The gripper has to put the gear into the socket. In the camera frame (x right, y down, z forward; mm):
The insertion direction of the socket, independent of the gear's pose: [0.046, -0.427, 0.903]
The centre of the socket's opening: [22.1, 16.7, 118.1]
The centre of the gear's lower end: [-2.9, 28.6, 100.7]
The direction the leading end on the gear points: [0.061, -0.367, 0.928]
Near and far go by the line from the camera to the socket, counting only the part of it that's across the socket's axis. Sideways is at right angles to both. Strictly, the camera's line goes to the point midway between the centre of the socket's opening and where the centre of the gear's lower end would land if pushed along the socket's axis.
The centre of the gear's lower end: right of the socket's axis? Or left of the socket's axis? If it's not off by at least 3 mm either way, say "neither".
Left
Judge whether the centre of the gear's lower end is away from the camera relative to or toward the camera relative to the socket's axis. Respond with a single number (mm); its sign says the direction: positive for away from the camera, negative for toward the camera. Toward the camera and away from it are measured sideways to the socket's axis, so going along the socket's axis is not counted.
+1
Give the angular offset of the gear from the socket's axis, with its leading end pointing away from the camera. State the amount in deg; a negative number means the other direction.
+4
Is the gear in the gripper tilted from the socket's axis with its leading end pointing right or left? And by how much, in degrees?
1° right
